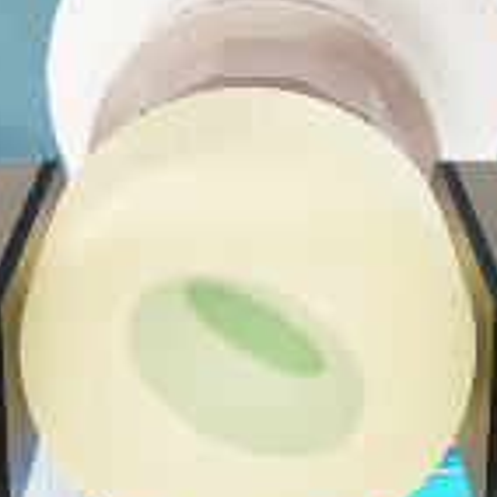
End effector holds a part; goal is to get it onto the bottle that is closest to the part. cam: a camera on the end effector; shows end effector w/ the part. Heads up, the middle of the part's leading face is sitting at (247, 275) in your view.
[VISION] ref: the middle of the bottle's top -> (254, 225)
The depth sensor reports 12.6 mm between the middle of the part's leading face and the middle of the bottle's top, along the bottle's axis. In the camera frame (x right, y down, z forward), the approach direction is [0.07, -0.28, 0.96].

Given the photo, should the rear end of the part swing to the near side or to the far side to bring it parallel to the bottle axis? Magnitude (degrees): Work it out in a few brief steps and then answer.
If it were straight, the part would be seen about 26° from end-on
It's seen about 26° from end-on
Its rear end leans 26 - 26 = 0°
So: 0°

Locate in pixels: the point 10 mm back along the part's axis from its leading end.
(247, 323)

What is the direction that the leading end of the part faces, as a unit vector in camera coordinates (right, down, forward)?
[0.00, -0.29, 0.96]

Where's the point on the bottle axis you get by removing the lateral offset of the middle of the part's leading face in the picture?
(245, 276)

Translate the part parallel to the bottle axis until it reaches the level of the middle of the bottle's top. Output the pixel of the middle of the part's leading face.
(256, 224)
